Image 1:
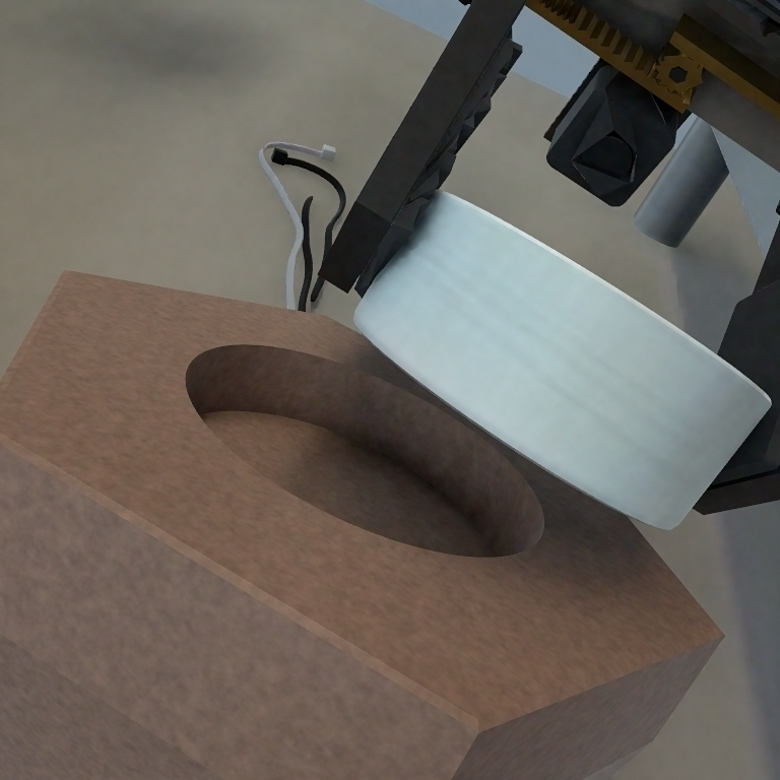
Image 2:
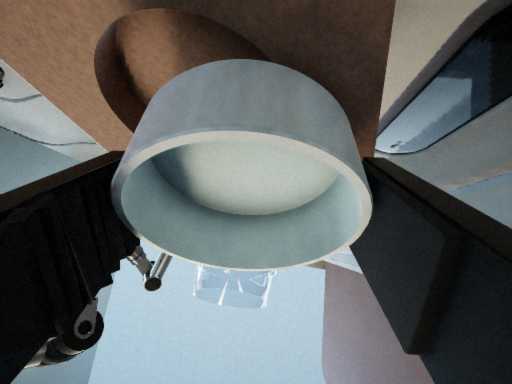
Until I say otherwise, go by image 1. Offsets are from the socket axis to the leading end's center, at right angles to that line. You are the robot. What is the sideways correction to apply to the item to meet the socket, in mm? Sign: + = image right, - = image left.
-21.2 mm
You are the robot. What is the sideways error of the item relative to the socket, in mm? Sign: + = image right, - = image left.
+21.2 mm
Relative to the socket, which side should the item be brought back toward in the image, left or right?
Left
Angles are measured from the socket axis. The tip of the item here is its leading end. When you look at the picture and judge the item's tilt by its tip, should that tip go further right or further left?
The tip should go further right.
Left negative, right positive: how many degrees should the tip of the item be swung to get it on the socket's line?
7°
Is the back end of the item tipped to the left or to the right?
right
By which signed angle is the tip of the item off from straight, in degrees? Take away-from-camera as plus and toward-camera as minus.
-9°
